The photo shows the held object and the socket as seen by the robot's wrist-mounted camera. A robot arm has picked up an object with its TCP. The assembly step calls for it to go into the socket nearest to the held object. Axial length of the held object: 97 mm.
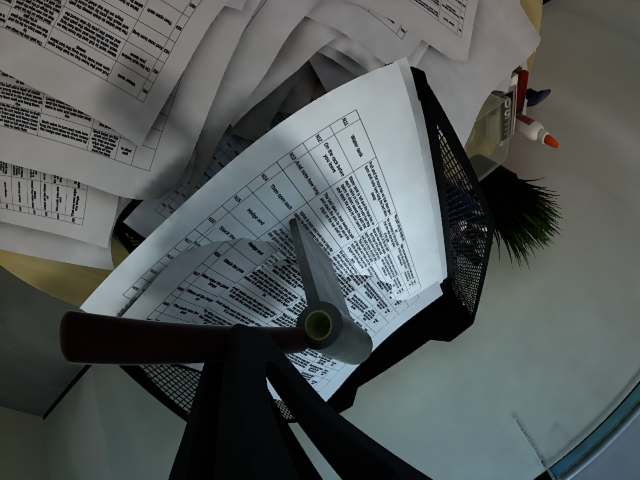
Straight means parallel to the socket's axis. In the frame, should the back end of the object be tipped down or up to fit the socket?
up
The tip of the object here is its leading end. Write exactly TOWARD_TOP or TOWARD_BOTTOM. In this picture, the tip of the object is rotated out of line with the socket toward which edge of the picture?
TOWARD_TOP
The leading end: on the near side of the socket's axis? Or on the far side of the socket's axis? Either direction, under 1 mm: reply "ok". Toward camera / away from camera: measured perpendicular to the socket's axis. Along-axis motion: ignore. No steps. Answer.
Far side
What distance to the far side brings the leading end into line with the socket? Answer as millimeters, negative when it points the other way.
-4
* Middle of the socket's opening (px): x=318, y=324
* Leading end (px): x=299, y=339
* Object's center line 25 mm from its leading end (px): x=264, y=341
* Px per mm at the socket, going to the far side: 2.0
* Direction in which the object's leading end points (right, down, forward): [0.46, 0.24, 0.85]
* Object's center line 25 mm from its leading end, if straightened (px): x=269, y=325
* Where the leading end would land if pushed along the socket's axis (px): x=300, y=340
